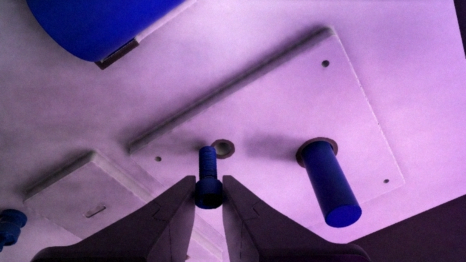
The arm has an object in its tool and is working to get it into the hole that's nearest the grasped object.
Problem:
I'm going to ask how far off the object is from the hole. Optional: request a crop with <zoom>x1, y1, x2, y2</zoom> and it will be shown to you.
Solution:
<zoom>130, 120, 230, 220</zoom>
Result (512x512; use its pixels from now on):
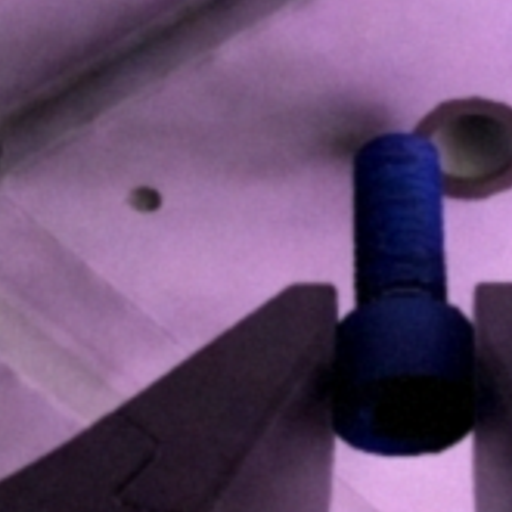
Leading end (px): x=396, y=160
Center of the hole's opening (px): x=472, y=150
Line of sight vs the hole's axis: 41 degrees
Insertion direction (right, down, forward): [-0.10, -0.62, 0.78]
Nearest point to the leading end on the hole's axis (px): x=475, y=175
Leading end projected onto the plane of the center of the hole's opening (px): x=395, y=134
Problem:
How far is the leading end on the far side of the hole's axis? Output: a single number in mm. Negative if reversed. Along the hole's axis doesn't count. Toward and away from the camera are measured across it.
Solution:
-2.8
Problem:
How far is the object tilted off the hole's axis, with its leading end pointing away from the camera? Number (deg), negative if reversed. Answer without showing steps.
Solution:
-8
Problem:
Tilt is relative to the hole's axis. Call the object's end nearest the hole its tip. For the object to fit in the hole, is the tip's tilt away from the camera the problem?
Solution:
No
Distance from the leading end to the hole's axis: 7.8 mm
